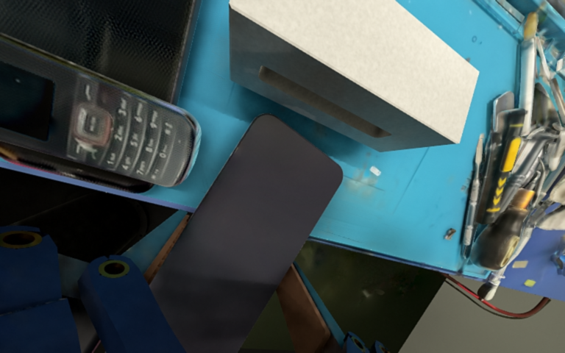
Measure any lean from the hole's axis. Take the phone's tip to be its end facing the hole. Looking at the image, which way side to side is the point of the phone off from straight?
Right
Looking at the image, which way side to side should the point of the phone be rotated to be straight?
Left
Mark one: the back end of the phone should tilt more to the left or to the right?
right
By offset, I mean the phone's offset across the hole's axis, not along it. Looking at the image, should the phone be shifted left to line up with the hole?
No
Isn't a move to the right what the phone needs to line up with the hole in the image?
Yes
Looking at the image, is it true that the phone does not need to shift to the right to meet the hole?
No
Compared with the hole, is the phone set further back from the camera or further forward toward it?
Further back
